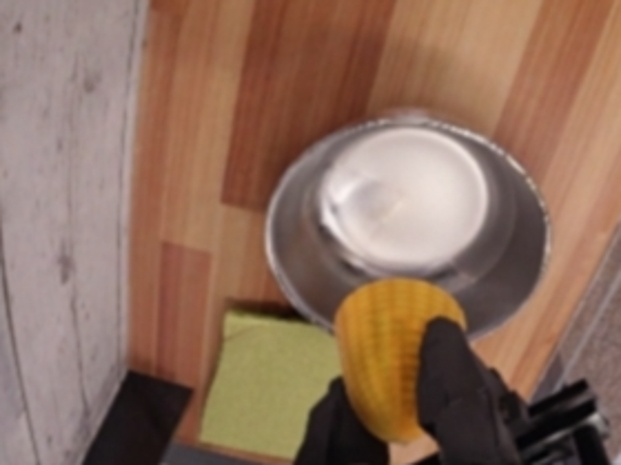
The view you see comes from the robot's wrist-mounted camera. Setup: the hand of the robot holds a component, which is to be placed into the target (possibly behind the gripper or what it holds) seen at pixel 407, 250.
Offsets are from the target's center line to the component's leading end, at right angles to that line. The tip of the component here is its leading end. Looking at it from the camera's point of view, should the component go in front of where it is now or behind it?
behind

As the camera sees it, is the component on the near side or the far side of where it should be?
the near side

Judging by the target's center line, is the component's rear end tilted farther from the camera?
yes

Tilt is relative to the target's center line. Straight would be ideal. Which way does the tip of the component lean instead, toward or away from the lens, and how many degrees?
Toward the lens, 3°
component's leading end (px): (399, 330)
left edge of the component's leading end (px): (333, 329)
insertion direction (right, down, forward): [0.01, -0.52, 0.85]
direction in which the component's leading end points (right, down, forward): [-0.02, -0.57, 0.82]
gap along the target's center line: 69.4 mm
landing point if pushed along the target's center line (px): (403, 223)
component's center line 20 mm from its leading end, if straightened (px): (398, 374)
